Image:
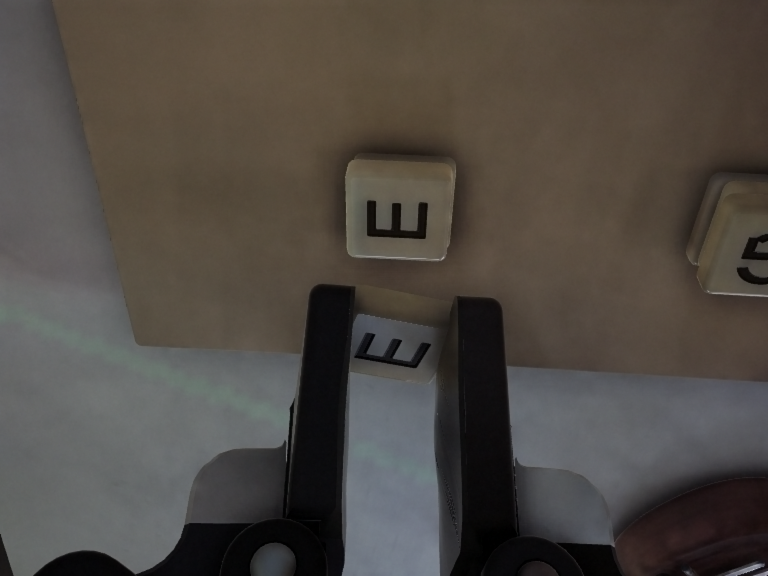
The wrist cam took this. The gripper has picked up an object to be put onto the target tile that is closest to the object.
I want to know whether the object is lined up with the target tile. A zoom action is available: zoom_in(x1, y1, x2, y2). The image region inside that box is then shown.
zoom_in(200, 160, 580, 540)
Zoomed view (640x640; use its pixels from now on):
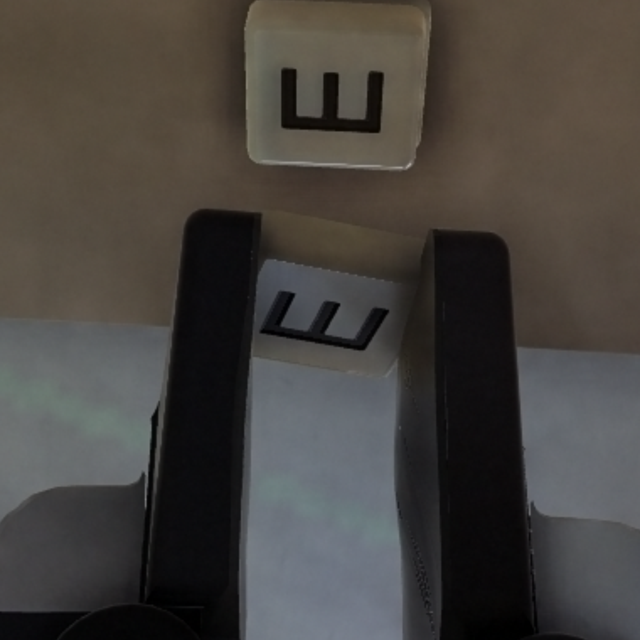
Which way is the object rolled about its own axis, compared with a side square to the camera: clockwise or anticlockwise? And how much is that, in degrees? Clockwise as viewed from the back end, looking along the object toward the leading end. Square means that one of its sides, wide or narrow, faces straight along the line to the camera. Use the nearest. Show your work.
Across its leading end, its midline runs from x=235, y=261 to x=418, y=296
Square to the camera, that would run from x=232, y=277 to x=423, y=281
So it's rolled about 16° clockwise
Final answer: Clockwise, 16°
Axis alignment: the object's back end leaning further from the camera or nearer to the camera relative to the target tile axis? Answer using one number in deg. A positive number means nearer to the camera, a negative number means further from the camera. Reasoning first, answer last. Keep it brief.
If it were straight, the object would be seen about 42° from end-on
It's seen about 55° from end-on
Its back end leans 55 - 42 = 13° further from the camera, so its leading end points nearer to the camera
Final answer: -13
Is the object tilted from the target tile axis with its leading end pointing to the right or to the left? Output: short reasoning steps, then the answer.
Leading end at x=328, y=279
10 mm back along its center line: x=326, y=364
If it were straight, that would be at x=322, y=349
The difference has a component of 5.5 px to the right
At about 10.5 px/mm, that's 5.5 / 10.5 = 0.5 mm
Its back end leans asin(0.5 / 10) = 3° that way, so its leading end points to the left
Final answer: Left
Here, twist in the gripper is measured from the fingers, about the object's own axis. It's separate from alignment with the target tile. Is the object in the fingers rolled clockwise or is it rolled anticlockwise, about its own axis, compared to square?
Clockwise
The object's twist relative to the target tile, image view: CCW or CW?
CW
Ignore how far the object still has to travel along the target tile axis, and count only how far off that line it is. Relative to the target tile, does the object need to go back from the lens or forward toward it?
Forward toward the lens, 7.8 mm.
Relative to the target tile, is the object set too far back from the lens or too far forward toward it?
Too far back from the lens, 7.8 mm.
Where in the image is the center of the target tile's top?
x=332, y=101
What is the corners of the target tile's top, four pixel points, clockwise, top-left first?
x=242, y=19, x=427, y=27, x=414, y=176, x=245, y=167
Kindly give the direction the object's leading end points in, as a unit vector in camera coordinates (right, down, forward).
[0.03, -0.79, 0.61]
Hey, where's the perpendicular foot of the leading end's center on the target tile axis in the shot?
x=321, y=218
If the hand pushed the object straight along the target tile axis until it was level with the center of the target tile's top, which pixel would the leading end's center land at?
x=338, y=158
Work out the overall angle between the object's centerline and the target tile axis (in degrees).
14°
